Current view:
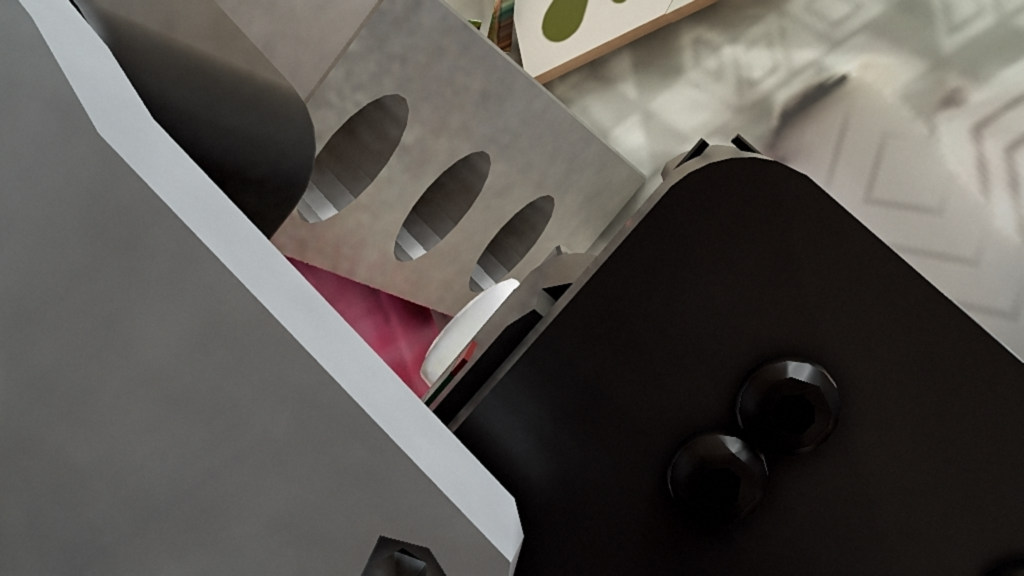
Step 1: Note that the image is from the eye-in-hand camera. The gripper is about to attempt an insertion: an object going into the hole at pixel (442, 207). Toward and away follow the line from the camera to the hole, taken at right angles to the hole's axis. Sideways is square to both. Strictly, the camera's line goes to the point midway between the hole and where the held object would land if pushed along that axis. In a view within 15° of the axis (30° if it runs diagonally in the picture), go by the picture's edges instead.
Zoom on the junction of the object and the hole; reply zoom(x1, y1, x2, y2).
zoom(200, 90, 550, 440)
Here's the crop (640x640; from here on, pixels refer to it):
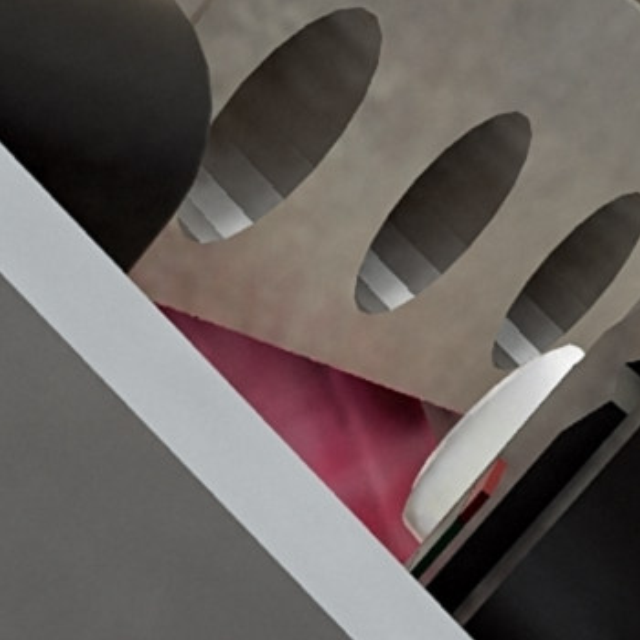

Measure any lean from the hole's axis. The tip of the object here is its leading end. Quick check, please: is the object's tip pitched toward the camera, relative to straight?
Yes

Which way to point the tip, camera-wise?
Away from the camera.

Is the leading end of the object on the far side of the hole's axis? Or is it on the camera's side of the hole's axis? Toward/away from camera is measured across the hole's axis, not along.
far side

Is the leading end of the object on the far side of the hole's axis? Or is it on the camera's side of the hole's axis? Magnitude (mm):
far side, 6 mm
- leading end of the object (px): [482, 427]
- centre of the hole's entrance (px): [443, 214]
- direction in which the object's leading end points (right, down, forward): [-0.63, -0.68, 0.37]
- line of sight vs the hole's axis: 52°
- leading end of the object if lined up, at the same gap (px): [550, 321]
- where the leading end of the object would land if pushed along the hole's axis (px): [382, 317]
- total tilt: 10°
